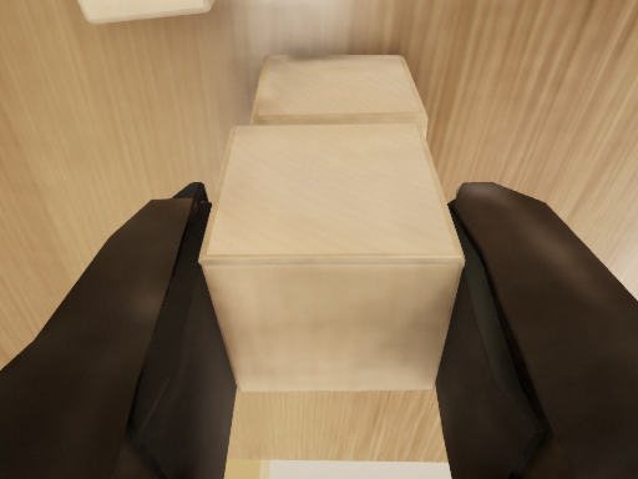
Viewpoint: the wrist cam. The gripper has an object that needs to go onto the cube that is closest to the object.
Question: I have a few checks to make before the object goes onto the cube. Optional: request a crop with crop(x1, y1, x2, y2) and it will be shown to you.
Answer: crop(130, 0, 520, 390)
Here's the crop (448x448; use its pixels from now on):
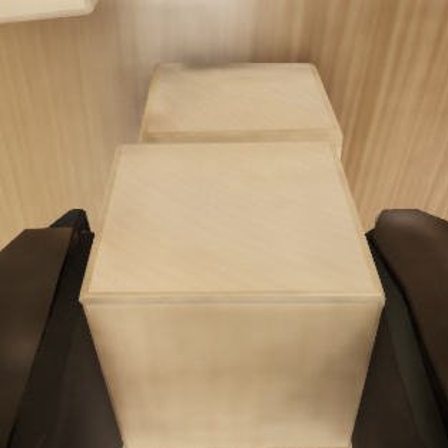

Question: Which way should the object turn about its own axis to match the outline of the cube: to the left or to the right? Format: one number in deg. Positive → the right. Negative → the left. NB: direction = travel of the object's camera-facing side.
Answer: 0.4

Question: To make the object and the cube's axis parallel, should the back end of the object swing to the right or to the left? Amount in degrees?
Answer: Right, 0.8°

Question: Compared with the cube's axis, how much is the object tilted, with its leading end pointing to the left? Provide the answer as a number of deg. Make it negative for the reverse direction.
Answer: -0.8

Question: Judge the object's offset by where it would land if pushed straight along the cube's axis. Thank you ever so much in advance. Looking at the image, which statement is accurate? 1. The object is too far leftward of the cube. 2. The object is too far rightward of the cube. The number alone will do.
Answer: 1

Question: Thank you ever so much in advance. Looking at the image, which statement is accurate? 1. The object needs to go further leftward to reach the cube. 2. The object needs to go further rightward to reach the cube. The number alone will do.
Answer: 2

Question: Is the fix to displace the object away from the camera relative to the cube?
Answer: Yes

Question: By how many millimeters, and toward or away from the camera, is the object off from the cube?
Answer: 2.0 mm toward the camera.

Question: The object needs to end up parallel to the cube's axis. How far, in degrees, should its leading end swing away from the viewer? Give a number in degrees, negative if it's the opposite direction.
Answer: 0.6

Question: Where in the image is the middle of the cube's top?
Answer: (241, 215)

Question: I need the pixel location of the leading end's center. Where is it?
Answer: (230, 227)

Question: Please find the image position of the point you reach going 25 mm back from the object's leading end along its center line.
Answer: (232, 351)

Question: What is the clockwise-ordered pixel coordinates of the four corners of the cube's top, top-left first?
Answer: (135, 137), (348, 130), (327, 278), (156, 283)

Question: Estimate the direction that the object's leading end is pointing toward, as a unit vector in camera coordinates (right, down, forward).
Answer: [0.01, -0.67, 0.74]

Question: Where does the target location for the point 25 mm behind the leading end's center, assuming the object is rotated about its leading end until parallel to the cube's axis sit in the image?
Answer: (235, 349)

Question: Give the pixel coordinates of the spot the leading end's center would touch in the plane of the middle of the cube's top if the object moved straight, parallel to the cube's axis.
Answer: (229, 206)
